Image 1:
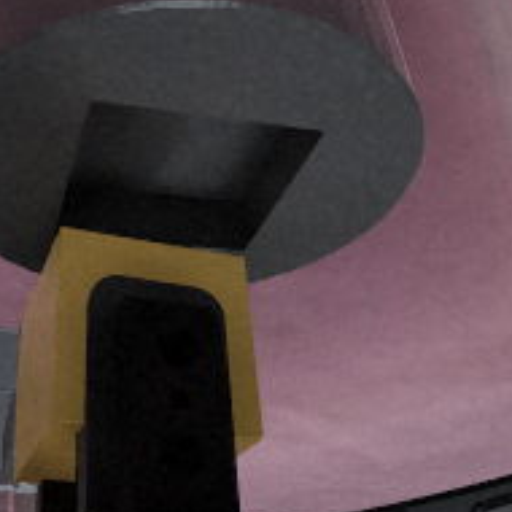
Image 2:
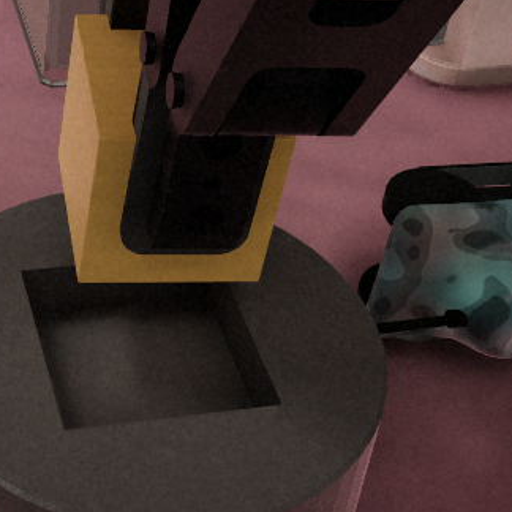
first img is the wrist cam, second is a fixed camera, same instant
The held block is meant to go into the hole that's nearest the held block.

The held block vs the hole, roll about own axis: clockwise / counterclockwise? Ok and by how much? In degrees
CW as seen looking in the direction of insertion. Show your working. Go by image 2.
Across its leading end, its midline runs from (67, 216) to (239, 215)
Matched to the hole, that would run from (68, 221) to (237, 210)
So it's rolled about 6° clockwise
So: Clockwise, 6°

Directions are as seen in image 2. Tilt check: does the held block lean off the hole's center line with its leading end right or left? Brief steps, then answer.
Leading end at (154, 215)
10 mm back along its center line: (161, 175)
If it were straight, that would be at (159, 173)
The difference has a component of 2.6 px right
At about 5.57 px/mm, that's 2.6 / 5.57 = 0.5 mm
Its back end leans asin(0.5 / 10) = 3° that way, so its leading end points left
So: Left

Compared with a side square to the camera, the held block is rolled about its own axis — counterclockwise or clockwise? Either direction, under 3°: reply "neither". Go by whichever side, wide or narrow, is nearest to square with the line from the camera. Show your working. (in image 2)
Across its leading end, its midline runs from (67, 216) to (239, 215)
Square to the camera, that would run from (68, 199) to (241, 232)
So it's rolled about 16° counterclockwise
So: Counterclockwise

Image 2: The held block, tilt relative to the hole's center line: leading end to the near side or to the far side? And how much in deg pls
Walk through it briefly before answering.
If it were straight, the held block would be seen about 51° from end-on
It's seen about 48° from end-on
Its back end leans 51 - 48 = 3° to the near side, so its leading end points to the far side
So: Far side, 3°

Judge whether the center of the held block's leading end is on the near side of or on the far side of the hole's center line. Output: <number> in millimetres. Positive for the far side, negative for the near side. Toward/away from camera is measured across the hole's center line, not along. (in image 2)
+19.8
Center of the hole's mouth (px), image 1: (178, 187)
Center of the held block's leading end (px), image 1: (125, 291)
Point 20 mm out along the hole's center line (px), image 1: (185, 292)
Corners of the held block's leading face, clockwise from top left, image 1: (60, 225), (244, 256), (175, 341), (21, 320)
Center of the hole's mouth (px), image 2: (144, 334)
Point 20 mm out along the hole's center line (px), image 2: (155, 249)
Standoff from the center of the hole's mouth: 11.2 mm
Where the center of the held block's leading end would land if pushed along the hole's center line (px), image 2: (148, 261)
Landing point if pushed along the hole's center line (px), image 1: (124, 238)

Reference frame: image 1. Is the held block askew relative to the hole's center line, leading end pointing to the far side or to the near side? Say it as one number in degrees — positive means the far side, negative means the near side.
+4

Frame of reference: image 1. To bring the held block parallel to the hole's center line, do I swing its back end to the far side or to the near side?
Far side
